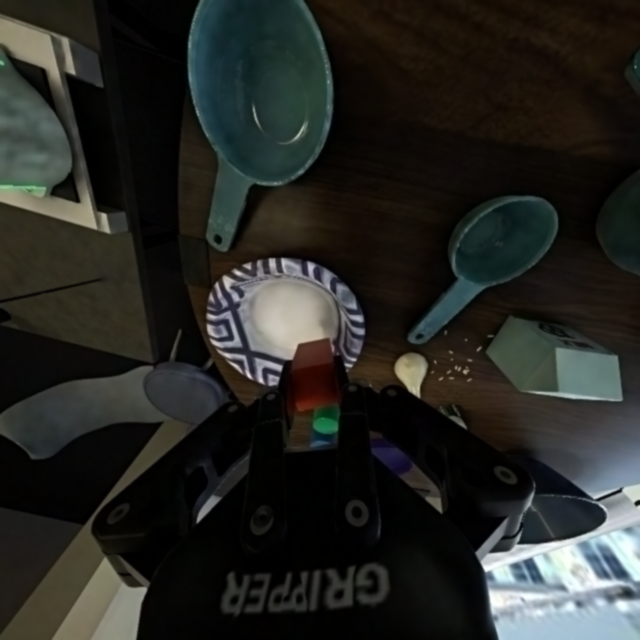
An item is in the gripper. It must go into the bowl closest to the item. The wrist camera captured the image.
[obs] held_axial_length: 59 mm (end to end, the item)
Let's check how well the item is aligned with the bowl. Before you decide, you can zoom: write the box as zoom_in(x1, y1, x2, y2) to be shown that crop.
zoom_in(180, 190, 550, 560)
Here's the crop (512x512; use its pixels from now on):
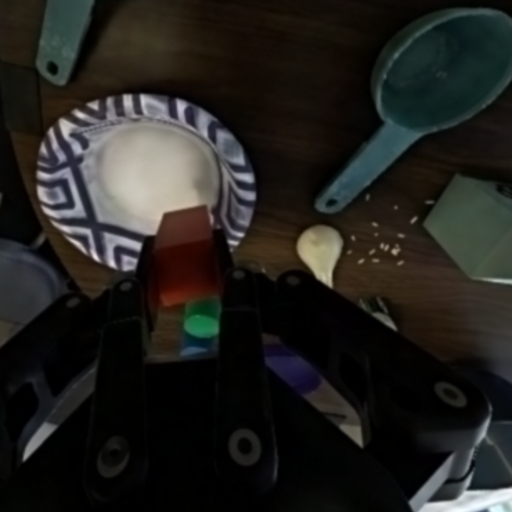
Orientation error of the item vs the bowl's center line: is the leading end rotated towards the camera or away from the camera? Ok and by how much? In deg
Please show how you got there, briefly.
If it were straight, the item would be seen about 40° from end-on
It's seen about 21° from end-on
Its rear end leans 40 - 21 = 19° towards the camera, so its leading end points away from the camera
Final answer: away, 19°
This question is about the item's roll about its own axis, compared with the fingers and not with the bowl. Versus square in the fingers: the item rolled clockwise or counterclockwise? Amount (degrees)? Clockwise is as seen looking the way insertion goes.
counterclockwise, 7°
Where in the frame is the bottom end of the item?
(189, 229)
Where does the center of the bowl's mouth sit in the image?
(144, 202)
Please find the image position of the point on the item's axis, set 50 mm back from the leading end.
(187, 264)
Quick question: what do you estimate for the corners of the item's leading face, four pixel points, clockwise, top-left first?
(162, 212), (207, 203), (215, 245), (172, 253)
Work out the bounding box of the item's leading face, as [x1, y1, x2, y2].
[162, 203, 215, 253]
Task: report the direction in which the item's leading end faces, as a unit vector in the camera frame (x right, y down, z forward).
[0.01, -0.19, 0.98]
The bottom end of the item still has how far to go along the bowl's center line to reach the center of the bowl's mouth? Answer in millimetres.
12.8 mm
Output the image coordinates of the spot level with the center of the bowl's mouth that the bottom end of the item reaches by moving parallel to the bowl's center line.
(191, 217)
